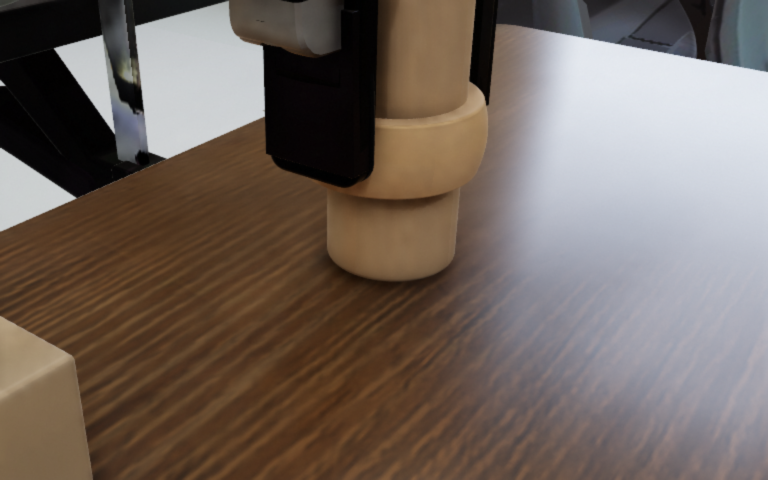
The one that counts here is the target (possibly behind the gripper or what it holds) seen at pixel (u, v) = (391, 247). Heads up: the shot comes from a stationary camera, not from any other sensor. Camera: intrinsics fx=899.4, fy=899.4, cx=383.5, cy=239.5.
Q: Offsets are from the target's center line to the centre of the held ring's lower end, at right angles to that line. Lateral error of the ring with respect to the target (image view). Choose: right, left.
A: Left

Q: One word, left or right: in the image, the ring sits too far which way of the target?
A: left

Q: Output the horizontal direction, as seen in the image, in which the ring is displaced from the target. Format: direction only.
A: left
